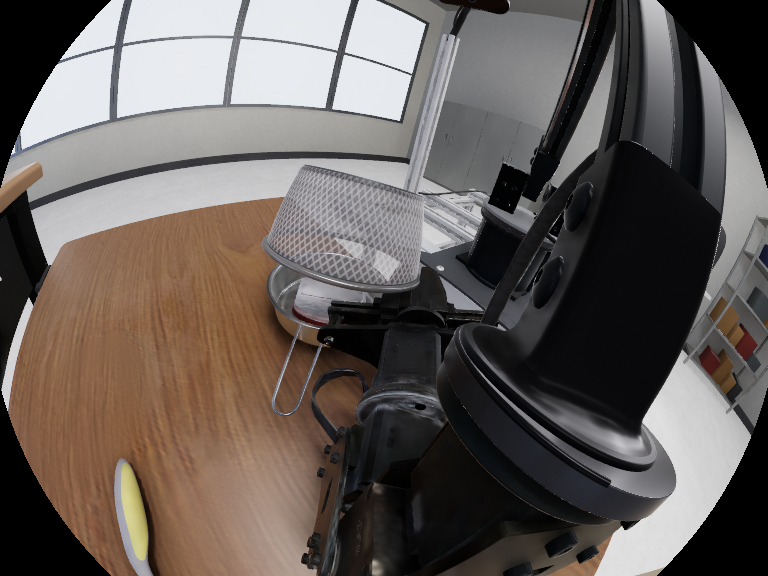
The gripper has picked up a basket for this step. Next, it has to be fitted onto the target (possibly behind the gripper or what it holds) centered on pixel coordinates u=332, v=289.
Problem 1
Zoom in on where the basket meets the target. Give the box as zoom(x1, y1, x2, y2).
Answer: zoom(230, 130, 500, 400)
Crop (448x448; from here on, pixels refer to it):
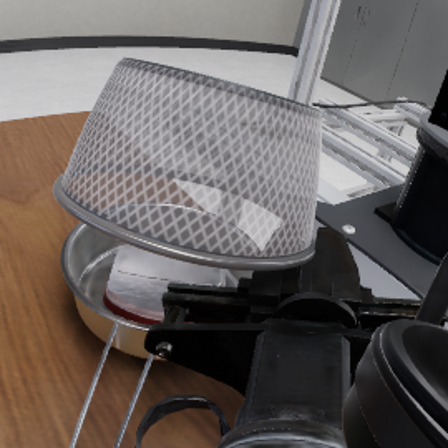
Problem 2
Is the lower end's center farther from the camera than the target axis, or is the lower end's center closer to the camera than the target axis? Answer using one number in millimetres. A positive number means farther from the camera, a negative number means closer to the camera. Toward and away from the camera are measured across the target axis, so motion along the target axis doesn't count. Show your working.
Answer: Lower end at (187, 212), target at (170, 264)
Gap along the axis ≈ 32.2 mm
Pushed straight on, it lands at (177, 271)
Its miss has a component of 6.0 px closer to the camera
Scale that way ≈ 1.35 px/mm
Offset = 6.0 / 1.35 = 4.4 mm
Answer: -4.4
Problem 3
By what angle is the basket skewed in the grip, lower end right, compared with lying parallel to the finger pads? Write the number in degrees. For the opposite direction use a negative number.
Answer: -15
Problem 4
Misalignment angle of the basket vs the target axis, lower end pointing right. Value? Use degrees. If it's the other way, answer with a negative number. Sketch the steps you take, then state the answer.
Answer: Lower end at (187, 212)
50 mm back along its center line: (219, 95)
If it were straight, that would be at (207, 97)
The difference has a component of 11.5 px right
At about 2.63 px/mm, that's 11.5 / 2.63 = 4.4 mm
Its top leans asin(4.4 / 50) = 5° that way, so its lower end points left
Answer: -5
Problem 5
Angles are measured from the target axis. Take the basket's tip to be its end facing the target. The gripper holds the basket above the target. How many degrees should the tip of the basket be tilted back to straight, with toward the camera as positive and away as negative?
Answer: -15°
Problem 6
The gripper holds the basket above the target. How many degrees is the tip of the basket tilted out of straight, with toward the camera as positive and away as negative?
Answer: +15°
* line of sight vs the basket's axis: 74°
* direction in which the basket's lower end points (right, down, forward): [-0.28, 0.90, 0.34]
